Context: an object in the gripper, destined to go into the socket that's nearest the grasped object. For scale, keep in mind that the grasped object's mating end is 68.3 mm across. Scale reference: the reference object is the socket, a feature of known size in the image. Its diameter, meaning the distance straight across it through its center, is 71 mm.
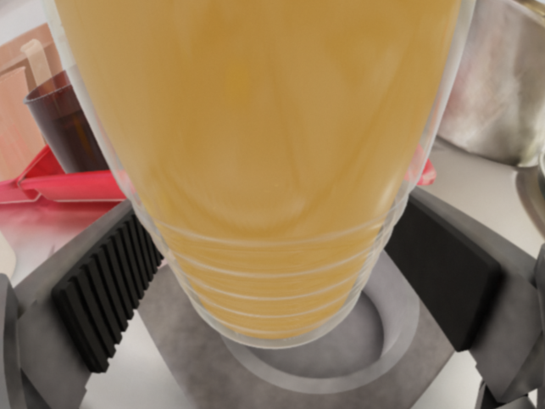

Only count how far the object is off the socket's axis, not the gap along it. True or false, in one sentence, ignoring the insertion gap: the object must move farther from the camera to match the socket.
False, it must not move farther from the camera.
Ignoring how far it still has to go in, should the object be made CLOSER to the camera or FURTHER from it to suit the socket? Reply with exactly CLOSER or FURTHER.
CLOSER
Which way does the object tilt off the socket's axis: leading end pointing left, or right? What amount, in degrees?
Left, 1°
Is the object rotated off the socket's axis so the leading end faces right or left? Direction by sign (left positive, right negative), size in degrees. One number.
1
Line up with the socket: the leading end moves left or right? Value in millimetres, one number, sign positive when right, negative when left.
17
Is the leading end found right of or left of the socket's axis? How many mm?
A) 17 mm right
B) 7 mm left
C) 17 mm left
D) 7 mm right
C
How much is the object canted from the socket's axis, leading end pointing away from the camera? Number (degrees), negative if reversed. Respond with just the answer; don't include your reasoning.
1
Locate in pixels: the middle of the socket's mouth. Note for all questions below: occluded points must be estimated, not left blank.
(318, 289)
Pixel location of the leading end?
(274, 270)
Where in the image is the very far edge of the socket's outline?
(316, 224)
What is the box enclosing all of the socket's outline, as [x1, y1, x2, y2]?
[226, 225, 406, 378]
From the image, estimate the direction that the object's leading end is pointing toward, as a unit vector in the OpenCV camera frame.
[0.05, 0.69, 0.72]
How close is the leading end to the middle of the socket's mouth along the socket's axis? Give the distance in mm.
7 mm
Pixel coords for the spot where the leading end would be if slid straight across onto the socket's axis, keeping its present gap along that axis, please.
(319, 278)
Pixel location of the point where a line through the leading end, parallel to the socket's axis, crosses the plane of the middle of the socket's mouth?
(274, 281)
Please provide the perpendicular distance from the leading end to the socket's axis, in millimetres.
17 mm
